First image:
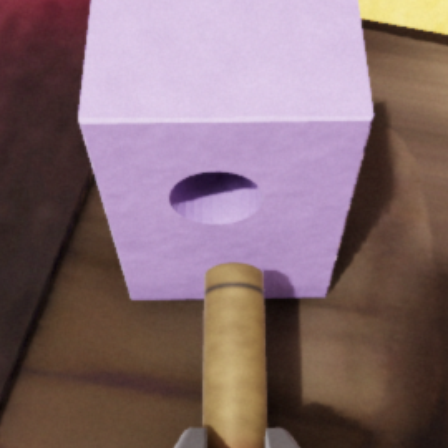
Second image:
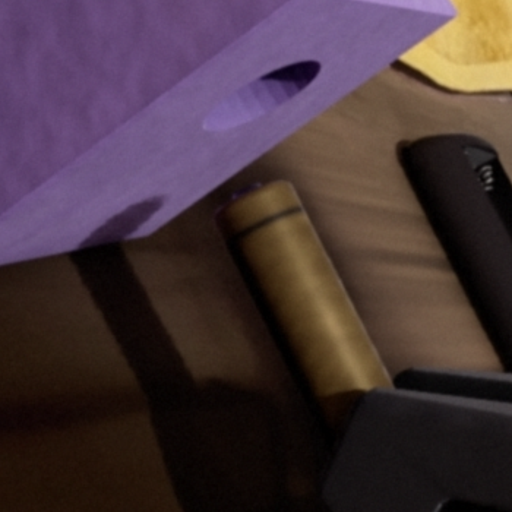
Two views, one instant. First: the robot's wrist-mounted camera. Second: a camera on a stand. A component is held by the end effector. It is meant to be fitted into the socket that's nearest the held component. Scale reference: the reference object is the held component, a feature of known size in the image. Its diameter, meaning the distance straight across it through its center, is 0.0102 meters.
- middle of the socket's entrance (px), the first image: [216, 199]
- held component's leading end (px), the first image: [233, 267]
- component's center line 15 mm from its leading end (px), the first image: [234, 349]
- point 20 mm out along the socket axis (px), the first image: [216, 308]
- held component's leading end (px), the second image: [246, 189]
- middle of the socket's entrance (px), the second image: [263, 96]
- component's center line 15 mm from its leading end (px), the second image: [300, 296]
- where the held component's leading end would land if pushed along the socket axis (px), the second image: [215, 138]
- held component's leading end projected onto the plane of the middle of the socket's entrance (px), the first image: [233, 230]
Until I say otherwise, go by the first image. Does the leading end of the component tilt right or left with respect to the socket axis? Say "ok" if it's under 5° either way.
ok
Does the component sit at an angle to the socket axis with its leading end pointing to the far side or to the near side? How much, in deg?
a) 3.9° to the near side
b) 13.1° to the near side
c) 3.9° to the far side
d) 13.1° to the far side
a
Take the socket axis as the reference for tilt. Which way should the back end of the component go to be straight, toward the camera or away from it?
Toward the camera, by 3.9°.
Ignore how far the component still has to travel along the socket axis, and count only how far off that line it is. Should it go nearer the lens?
Yes
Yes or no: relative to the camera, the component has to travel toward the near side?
Yes
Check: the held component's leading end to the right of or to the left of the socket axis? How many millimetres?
3 mm right
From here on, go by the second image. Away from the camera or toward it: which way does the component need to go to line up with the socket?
toward
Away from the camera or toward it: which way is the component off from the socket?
away
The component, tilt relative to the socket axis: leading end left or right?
right
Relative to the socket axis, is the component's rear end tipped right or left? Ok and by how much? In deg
3.7° left
